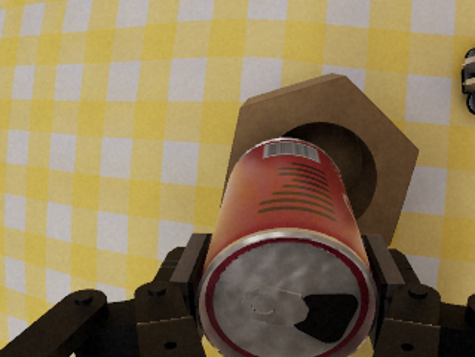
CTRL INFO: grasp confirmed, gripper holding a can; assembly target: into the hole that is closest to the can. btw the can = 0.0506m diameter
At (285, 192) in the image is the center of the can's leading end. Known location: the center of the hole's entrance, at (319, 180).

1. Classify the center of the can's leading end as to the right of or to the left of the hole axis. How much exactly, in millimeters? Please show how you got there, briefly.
Leading end at (285, 192), hole at (319, 180)
Gap along the axis ≈ 6.2 mm
Pushed straight in, it lands at (285, 188)
Its miss has a component of 35.3 px left
Scale that way ≈ 2.22 px/mm
Offset = 35.3 / 2.22 = 15.9 mm
Answer: left, 15.9 mm
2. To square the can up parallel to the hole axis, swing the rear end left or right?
right
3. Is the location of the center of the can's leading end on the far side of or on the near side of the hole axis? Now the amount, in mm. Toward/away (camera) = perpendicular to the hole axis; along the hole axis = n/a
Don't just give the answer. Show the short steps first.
Leading end at (285, 192), hole at (319, 180)
Gap along the axis ≈ 6.2 mm
Pushed straight in, it lands at (285, 188)
Its miss has a component of 1.7 px to the far side
Scale that way ≈ 2.14 px/mm
Offset = 1.7 / 2.14 = 0.8 mm
Answer: far side, 0.8 mm
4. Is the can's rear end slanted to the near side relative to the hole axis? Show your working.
If it were straight, the can would be seen about 16° from end-on
It's seen about 23° from end-on
Its rear end leans 23 - 16 = 7° to the far side, so its leading end points to the near side
Answer: no
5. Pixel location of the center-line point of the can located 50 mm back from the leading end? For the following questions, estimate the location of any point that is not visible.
(286, 249)
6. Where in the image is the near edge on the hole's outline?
(309, 122)
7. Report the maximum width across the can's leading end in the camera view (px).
114 px
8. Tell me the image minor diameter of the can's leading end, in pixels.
105 px
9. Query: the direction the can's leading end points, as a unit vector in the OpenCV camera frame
[0.00, -0.41, 0.91]
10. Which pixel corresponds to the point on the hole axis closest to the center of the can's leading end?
(320, 183)
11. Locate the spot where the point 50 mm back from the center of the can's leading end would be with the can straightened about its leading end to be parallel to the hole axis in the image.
(287, 233)
